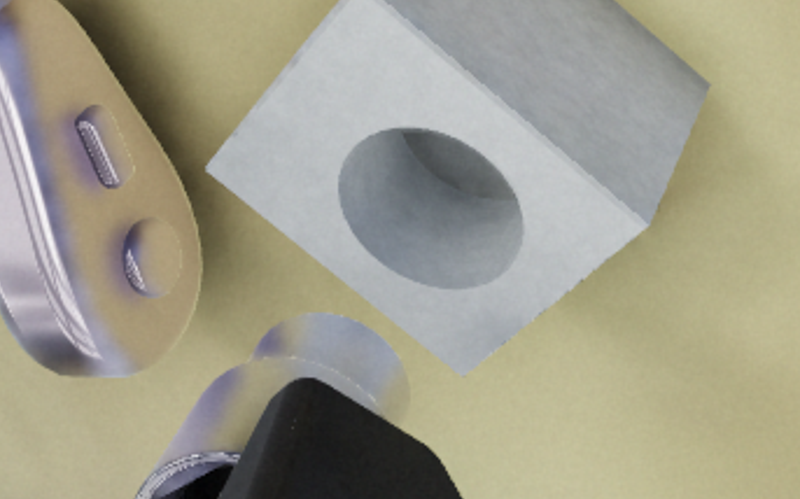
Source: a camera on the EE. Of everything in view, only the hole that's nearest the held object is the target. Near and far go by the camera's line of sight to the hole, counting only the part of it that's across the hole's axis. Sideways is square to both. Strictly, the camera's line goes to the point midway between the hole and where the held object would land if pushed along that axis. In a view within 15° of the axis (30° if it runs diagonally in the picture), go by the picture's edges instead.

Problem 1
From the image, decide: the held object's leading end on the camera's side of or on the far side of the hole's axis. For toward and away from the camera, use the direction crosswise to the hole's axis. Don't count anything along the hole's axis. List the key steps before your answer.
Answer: Leading end at (330, 384), hole at (429, 211)
Gap along the axis ≈ 19.1 mm
Pushed straight in, it lands at (409, 252)
Its miss has a component of 45.9 px away from the camera
Scale that way ≈ 7.88 px/mm
Offset = 45.9 / 7.88 = 5.8 mm
=> far side

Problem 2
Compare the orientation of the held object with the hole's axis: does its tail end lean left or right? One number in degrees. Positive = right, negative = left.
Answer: +2

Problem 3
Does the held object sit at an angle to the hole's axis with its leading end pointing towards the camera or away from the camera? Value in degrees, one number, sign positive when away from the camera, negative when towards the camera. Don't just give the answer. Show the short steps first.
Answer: Leading end at (330, 384)
10 mm back along its center line: (297, 446)
If it were straight, that would be at (282, 464)
The difference has a component of 19.6 px towards the camera
At about 7.66 px/mm, that's 19.6 / 7.66 = 2.6 mm
Its tail end leans asin(2.6 / 10) = 15° that way, so its leading end points away from the camera
=> +15
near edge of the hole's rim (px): (469, 145)
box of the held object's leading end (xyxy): [250, 311, 411, 455]
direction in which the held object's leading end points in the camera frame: [0.22, -0.46, 0.86]
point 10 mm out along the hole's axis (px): (389, 276)
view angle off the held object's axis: 34°
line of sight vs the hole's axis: 42°
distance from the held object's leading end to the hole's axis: 5.8 mm
